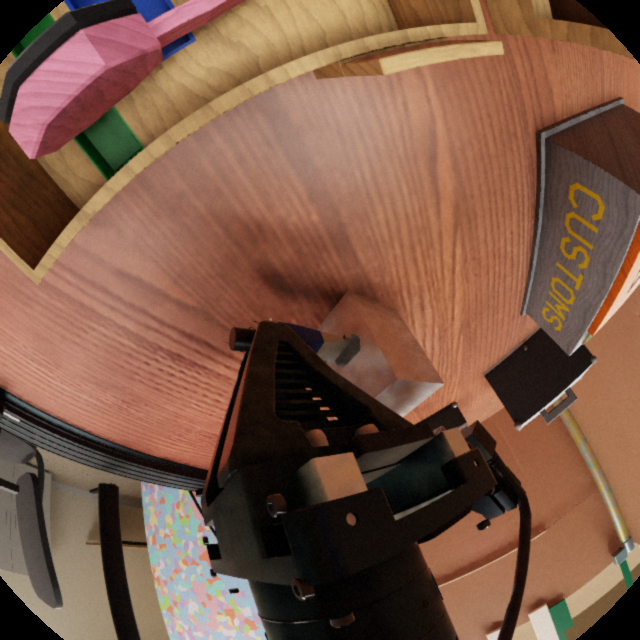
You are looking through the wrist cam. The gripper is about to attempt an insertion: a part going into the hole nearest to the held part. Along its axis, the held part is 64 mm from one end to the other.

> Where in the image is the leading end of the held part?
[342, 349]
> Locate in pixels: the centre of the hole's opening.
[347, 351]
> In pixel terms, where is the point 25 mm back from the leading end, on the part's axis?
[304, 346]
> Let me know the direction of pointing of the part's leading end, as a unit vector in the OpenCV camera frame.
[0.83, 0.13, 0.55]
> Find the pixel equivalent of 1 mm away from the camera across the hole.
1.2
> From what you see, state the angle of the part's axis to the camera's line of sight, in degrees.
52
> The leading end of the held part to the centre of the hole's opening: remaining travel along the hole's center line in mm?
4.3 mm
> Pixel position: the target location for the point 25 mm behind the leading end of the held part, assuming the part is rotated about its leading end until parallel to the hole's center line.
[306, 342]
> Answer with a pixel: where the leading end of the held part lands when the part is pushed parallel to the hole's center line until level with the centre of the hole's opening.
[347, 350]
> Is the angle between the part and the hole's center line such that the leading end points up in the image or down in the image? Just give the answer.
Up
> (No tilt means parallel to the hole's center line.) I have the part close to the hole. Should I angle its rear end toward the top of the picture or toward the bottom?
Top
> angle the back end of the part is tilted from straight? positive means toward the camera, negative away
-3°
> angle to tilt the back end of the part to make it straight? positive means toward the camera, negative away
+3°
